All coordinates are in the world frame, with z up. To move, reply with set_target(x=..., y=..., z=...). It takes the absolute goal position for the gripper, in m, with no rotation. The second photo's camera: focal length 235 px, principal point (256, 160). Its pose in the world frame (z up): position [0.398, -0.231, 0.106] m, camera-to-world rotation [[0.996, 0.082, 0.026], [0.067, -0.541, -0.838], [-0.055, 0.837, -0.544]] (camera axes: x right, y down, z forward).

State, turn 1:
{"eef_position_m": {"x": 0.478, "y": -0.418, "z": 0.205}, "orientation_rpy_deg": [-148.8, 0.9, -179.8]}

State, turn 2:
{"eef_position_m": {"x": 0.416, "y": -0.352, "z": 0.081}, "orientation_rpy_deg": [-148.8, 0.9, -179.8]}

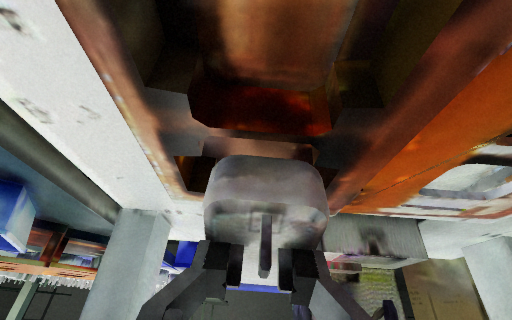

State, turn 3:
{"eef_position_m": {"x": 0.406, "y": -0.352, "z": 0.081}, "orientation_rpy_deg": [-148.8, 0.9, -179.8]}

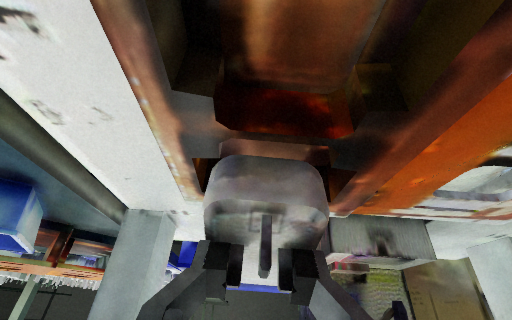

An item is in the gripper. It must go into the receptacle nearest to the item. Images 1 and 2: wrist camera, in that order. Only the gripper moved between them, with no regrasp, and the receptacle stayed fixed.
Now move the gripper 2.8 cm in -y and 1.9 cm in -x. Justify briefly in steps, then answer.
Now at {"x": 0.406, "y": -0.352, "z": 0.081}
Move by {"x": -0.019, "y": -0.028, "z": 0.000}
x: 0.406 - 0.019 = 0.387
y: -0.352 - 0.028 = -0.380
z: 0.081 + 0.000 = 0.081
So: set_target(x=0.387, y=-0.380, z=0.081)

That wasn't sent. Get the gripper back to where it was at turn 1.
set_target(x=0.478, y=-0.418, z=0.205)
